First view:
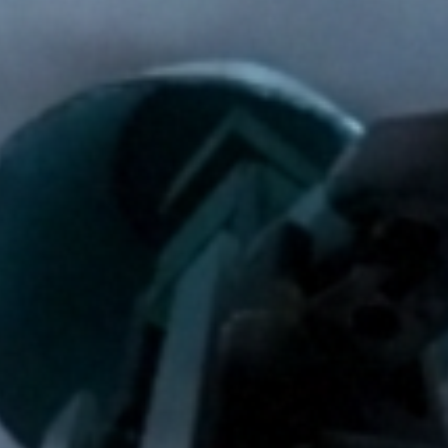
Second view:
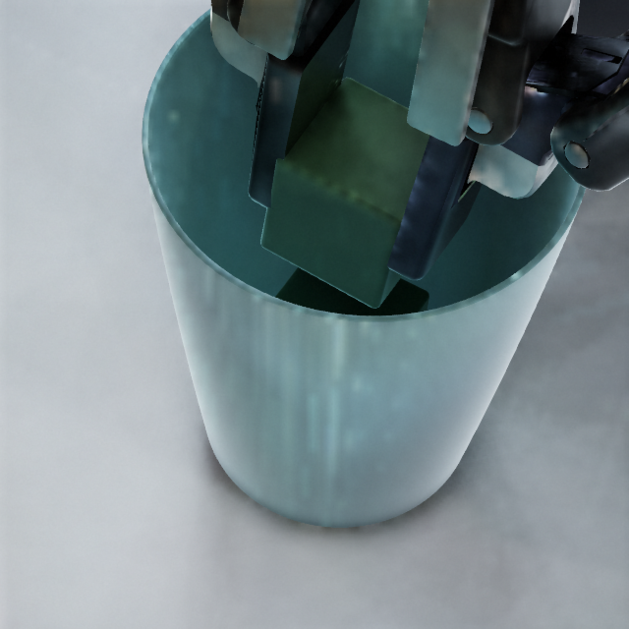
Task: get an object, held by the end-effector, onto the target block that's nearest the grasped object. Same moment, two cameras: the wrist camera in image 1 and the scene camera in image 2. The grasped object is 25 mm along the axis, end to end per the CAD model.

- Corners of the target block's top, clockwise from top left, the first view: (232, 127), (328, 204), (250, 292), (155, 219)
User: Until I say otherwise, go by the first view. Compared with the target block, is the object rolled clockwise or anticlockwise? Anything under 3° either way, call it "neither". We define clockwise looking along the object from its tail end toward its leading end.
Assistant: neither
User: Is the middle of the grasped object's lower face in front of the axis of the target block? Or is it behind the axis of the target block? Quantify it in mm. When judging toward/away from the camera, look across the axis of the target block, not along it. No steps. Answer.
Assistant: 0.4 mm behind
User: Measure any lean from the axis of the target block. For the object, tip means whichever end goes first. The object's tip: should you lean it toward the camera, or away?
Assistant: away
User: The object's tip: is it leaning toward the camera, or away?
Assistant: toward
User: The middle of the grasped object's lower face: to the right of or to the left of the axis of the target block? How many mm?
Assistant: 3.4 mm right
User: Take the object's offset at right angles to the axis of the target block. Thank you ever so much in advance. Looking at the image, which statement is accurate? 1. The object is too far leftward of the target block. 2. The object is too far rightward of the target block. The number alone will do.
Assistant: 2
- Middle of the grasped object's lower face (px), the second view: (350, 236)
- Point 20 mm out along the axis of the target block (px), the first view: (236, 244)
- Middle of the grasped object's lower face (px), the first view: (254, 244)
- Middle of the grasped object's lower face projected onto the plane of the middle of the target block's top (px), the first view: (257, 216)
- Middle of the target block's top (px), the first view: (241, 212)
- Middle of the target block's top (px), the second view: (343, 306)
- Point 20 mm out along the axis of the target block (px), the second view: (349, 242)
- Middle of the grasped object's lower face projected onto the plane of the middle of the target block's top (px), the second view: (344, 292)
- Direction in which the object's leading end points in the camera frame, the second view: [-0.14, 0.59, 0.79]
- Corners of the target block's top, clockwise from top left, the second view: (319, 235), (432, 290), (368, 382), (251, 323)
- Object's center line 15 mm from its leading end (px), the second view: (363, 184)
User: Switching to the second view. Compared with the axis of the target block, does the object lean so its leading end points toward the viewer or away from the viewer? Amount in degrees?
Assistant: 1.0° toward
